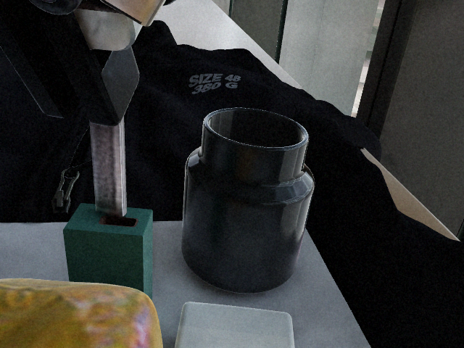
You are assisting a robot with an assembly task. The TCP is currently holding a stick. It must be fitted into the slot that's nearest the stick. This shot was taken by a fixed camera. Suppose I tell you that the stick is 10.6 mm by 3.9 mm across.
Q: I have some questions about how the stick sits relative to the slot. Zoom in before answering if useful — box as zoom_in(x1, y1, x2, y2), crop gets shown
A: zoom_in(10, 80, 190, 260)
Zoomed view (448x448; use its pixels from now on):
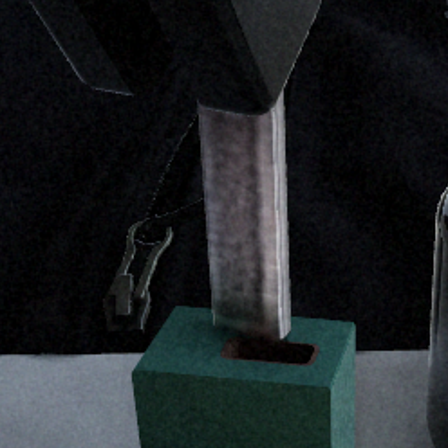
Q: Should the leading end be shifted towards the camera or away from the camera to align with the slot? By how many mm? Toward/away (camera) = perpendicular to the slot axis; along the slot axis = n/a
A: Towards, 5 mm
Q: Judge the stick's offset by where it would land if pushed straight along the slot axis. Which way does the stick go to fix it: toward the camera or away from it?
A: Toward the camera, 5 mm.
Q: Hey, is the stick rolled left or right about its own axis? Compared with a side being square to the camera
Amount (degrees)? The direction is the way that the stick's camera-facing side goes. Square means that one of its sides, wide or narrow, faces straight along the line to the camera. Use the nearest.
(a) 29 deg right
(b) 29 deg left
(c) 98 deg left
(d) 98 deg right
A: b
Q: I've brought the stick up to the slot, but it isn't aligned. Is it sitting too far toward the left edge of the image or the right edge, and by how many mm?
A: The left edge, 2 mm
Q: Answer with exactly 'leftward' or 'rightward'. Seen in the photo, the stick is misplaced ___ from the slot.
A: leftward
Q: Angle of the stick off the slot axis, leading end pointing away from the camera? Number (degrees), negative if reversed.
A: -1
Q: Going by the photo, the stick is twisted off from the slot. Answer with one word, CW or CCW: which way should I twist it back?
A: CCW
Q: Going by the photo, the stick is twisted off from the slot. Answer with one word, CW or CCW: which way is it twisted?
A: CW
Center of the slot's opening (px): [270, 351]
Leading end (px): [252, 331]
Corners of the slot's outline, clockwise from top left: [233, 337], [316, 345], [308, 365], [223, 357]
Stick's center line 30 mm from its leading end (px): [242, 135]
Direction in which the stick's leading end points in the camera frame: [-0.09, 0.88, 0.46]
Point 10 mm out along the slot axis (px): [267, 289]
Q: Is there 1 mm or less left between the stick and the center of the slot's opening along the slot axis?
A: Yes
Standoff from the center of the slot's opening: 0 mm
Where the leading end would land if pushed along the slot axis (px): [252, 332]
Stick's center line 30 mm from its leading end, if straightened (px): [242, 136]
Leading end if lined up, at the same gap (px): [270, 350]
